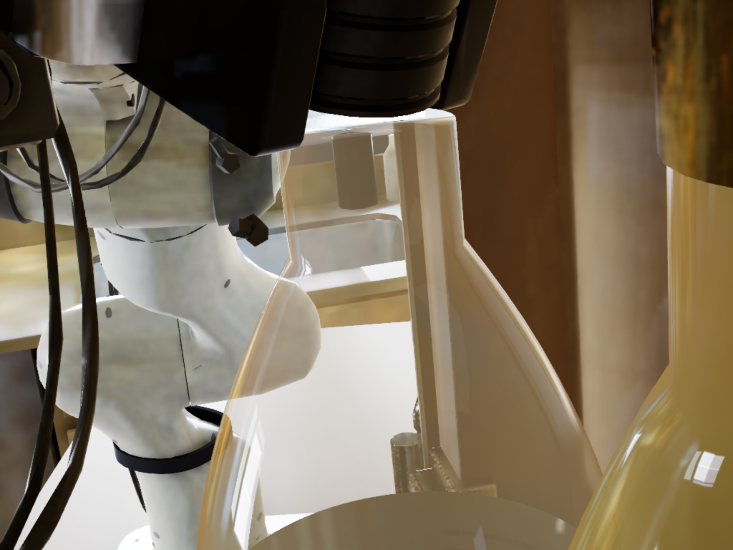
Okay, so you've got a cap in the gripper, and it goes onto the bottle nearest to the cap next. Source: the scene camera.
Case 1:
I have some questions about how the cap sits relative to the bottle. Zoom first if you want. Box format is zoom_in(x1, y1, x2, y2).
zoom_in(170, 0, 610, 440)
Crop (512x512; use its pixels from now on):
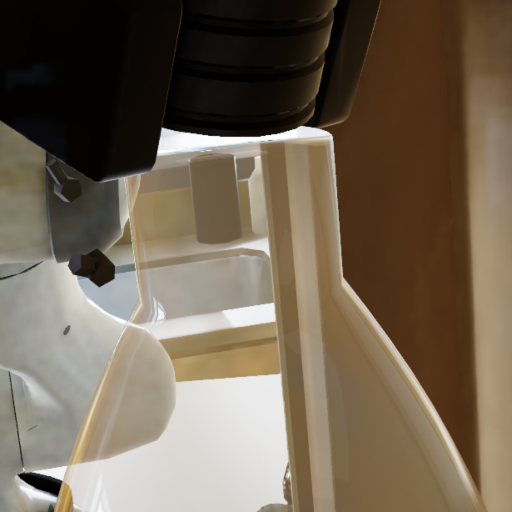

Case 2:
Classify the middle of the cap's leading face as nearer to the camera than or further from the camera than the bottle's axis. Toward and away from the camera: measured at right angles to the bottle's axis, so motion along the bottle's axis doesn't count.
further

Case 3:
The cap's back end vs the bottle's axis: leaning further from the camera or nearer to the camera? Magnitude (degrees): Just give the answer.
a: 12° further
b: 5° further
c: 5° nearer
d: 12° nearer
d

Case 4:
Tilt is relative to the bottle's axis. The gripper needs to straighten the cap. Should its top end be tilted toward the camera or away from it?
away

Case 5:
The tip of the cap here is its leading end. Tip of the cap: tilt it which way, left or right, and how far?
15° to the right

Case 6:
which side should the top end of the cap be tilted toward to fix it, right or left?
left
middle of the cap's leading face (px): (190, 87)
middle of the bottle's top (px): (227, 146)
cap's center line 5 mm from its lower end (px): (197, 47)
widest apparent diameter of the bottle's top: 213 px
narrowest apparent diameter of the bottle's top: 42 px
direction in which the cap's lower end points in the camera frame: [-0.17, 0.86, 0.49]
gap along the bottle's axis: 7.1 mm
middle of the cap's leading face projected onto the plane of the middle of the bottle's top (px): (197, 146)
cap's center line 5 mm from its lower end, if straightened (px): (186, 44)
